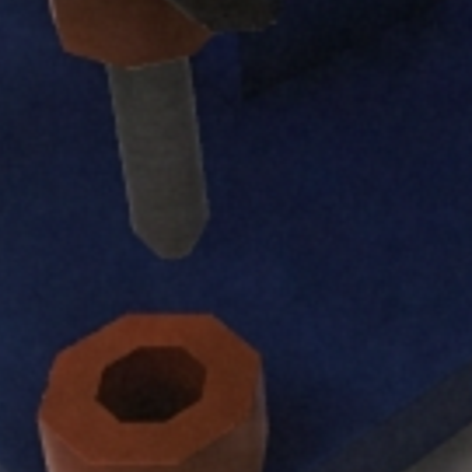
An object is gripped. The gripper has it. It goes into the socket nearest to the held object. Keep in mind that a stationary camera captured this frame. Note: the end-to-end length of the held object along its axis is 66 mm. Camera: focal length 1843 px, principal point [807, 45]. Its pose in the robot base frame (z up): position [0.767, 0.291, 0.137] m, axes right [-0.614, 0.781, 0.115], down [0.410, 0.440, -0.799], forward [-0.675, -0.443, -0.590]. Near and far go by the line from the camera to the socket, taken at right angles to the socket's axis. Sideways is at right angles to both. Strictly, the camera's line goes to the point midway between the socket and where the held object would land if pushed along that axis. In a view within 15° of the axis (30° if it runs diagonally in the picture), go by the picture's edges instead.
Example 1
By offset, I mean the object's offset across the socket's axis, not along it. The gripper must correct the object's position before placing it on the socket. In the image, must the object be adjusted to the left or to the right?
To the left
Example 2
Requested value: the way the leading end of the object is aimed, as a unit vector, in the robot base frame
[-0.02, 0.00, -1.00]
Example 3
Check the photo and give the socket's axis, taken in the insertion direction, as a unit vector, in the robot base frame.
[0.00, 0.00, -1.00]
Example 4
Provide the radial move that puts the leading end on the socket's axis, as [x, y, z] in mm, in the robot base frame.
[5.6, 2.2, 0.0]
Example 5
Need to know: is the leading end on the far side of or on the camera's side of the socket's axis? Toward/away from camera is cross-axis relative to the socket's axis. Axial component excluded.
Far side
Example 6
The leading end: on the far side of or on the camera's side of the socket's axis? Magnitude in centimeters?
Far side, 0.48 cm
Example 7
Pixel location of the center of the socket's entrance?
[152, 383]
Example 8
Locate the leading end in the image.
[174, 249]
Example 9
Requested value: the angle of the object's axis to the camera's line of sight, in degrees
47 degrees
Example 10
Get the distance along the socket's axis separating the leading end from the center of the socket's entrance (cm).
1.31 cm
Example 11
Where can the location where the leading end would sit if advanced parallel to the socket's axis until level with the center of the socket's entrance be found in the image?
[186, 343]
